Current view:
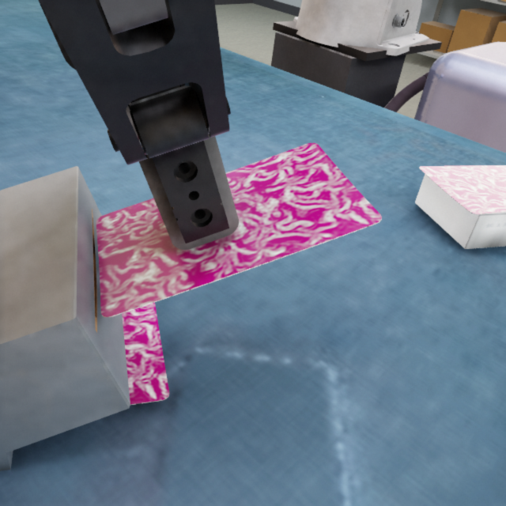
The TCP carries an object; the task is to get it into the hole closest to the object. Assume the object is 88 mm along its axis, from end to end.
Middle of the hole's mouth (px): (94, 261)
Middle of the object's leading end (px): (98, 262)
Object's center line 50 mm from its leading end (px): (242, 212)
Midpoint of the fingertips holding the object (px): (196, 205)
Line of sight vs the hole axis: 78°
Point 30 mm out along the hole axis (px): (178, 233)
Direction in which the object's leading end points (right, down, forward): [-0.94, 0.34, -0.08]
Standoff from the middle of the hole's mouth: 0.0026 m
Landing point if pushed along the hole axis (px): (91, 265)
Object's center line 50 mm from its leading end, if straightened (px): (242, 214)
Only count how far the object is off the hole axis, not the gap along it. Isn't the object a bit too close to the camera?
Yes
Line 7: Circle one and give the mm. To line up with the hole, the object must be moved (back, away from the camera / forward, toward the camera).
Back, away from the camera, 7.0 mm
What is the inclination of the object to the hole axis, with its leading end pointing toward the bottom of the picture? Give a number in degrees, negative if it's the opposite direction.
+1
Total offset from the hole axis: 0.0071 m
